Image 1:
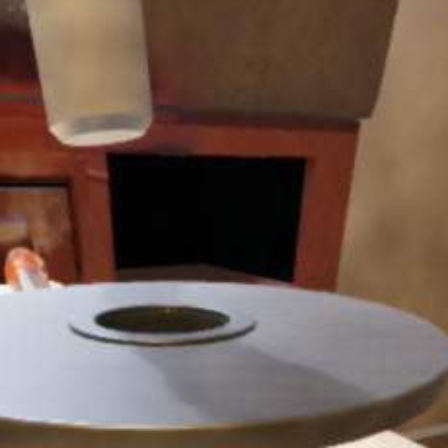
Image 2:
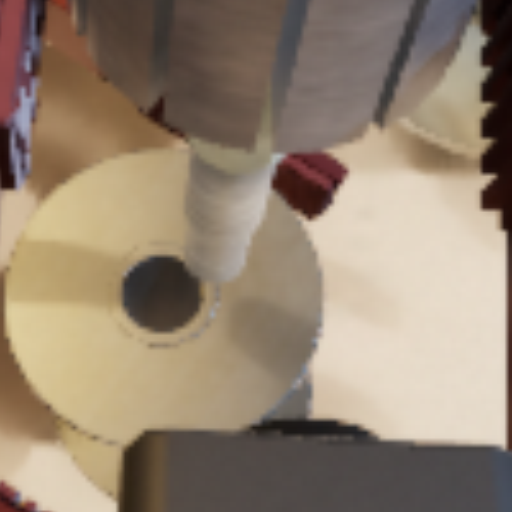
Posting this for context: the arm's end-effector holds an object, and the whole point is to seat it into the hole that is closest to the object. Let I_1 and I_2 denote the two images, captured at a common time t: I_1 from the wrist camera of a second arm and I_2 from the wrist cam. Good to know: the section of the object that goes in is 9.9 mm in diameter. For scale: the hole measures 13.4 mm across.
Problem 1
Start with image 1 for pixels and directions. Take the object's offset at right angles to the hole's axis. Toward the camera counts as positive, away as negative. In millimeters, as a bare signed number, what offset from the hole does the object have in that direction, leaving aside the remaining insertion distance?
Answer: -7.7

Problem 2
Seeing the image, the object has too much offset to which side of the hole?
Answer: The left

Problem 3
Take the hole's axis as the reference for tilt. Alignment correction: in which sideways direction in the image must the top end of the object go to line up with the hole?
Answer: Right

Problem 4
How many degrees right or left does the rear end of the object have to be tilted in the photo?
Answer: 5.4° right.

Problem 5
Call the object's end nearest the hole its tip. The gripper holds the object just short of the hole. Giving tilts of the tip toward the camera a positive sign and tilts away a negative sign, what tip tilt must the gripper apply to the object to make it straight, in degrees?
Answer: -3.9°

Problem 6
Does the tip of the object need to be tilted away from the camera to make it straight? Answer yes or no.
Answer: yes

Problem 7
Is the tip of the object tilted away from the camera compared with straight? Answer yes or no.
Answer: no
